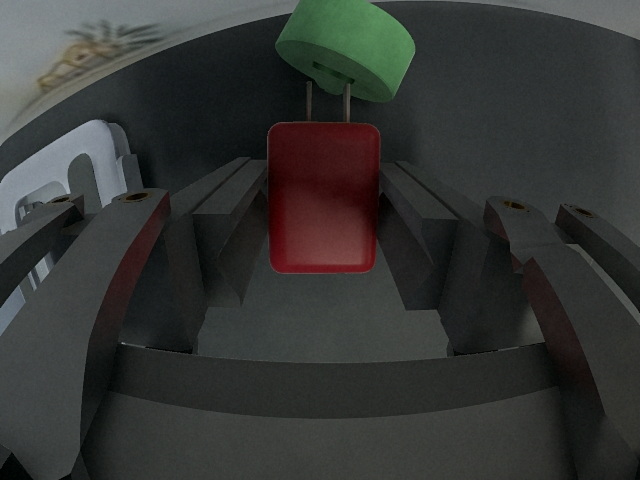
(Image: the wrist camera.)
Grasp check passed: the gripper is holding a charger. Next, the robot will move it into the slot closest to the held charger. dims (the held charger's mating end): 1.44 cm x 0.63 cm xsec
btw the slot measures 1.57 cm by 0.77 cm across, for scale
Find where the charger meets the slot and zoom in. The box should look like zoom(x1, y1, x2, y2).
zoom(130, 20, 400, 290)
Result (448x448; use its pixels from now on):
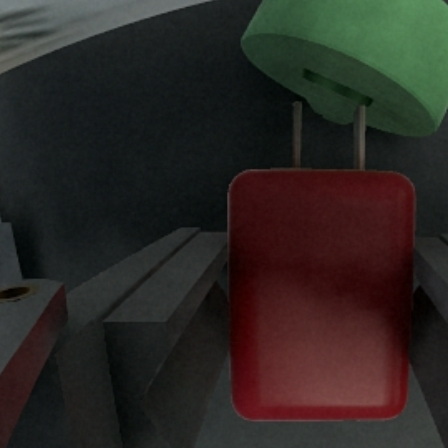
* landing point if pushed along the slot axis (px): (338,85)
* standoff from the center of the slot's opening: 4.8 mm
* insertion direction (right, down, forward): [0.42, -0.88, -0.23]
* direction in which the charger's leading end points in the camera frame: [0.01, -0.97, -0.26]
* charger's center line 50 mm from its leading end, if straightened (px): (226,325)
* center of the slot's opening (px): (337,87)
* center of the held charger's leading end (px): (328,104)
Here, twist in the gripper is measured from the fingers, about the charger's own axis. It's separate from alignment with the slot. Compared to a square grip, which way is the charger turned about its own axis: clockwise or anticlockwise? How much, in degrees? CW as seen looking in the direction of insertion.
clockwise, 3 deg
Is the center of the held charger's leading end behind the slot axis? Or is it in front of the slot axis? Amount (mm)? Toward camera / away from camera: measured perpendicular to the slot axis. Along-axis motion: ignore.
in front, 2.4 mm
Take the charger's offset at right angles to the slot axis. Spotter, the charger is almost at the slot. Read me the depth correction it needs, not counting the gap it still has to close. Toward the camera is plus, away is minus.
-2.4 mm
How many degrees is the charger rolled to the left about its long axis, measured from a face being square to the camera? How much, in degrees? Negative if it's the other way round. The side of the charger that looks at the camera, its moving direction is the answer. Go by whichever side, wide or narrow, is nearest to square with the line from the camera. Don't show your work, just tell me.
-5
